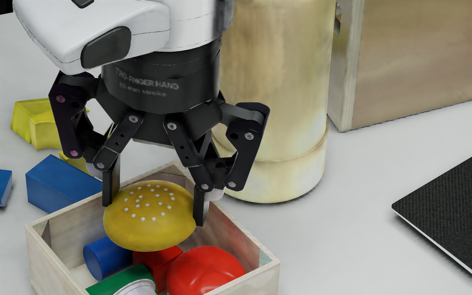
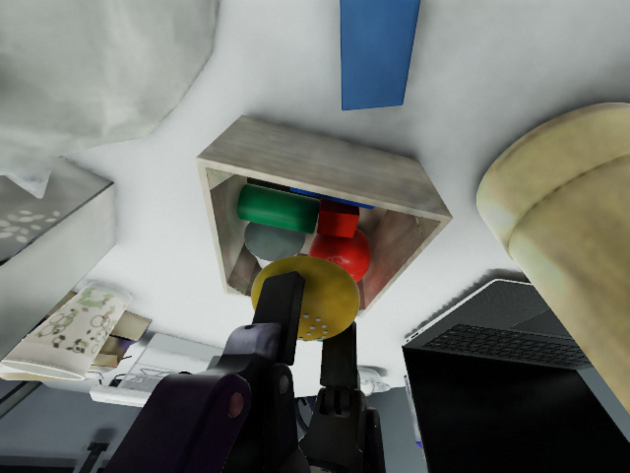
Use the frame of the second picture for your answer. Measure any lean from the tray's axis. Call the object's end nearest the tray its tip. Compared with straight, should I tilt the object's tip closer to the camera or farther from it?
Closer to the camera.
